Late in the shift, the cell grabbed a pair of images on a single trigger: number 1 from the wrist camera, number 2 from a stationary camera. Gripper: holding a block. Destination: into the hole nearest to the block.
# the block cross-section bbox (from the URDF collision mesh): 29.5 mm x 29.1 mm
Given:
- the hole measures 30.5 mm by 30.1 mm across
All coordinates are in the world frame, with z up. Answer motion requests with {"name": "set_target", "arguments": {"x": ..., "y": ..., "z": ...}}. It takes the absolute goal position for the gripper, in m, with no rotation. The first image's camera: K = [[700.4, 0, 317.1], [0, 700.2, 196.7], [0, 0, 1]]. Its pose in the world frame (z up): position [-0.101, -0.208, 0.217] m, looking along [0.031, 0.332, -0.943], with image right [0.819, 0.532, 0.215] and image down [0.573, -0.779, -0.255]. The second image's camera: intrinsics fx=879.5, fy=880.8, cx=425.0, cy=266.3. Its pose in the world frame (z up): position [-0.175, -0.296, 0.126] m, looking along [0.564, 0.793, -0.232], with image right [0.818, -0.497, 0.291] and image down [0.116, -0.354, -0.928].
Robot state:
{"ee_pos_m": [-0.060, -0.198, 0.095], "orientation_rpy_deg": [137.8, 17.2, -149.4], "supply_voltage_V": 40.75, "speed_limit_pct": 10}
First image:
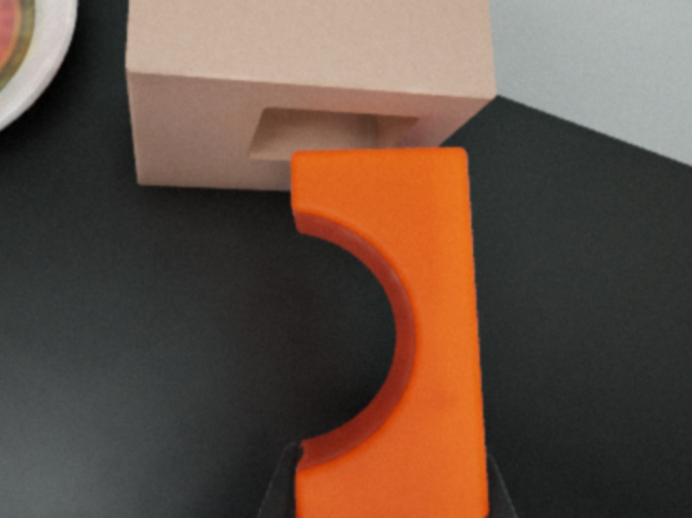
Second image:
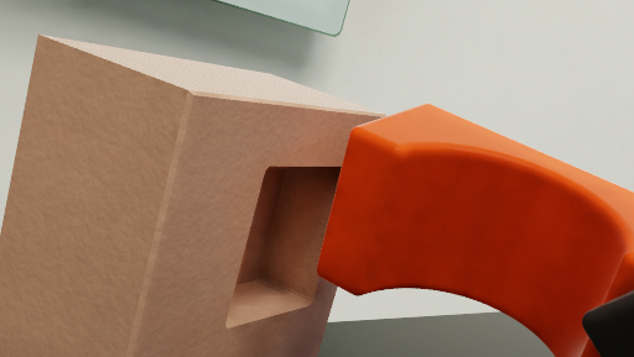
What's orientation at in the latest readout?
[137.8, 17.2, -149.4]
